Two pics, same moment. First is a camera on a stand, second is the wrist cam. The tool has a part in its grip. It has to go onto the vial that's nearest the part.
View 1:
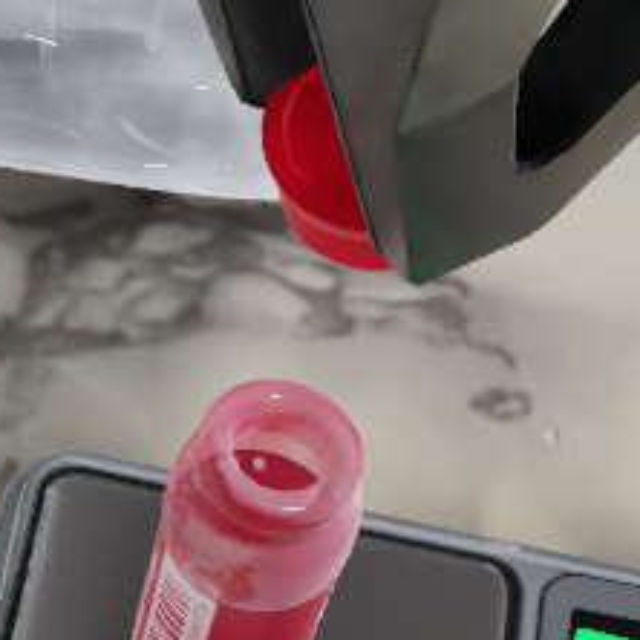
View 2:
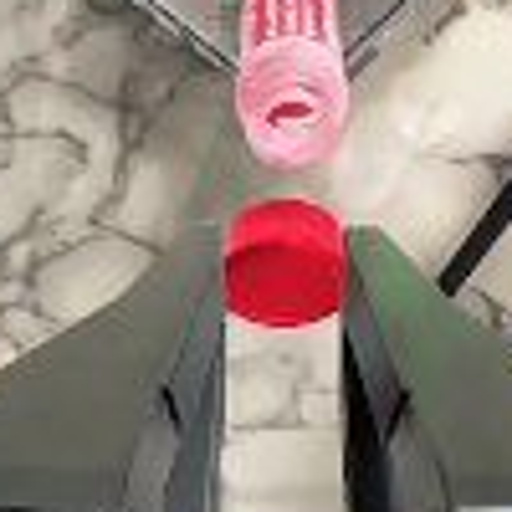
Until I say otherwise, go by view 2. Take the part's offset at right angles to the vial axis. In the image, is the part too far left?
Yes
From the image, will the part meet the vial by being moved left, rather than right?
No
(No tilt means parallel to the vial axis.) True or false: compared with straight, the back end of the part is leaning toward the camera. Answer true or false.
false
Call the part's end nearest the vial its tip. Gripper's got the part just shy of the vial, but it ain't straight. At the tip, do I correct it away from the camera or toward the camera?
Away
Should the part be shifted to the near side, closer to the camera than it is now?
No
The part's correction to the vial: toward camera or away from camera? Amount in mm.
Away from camera, 3 mm.
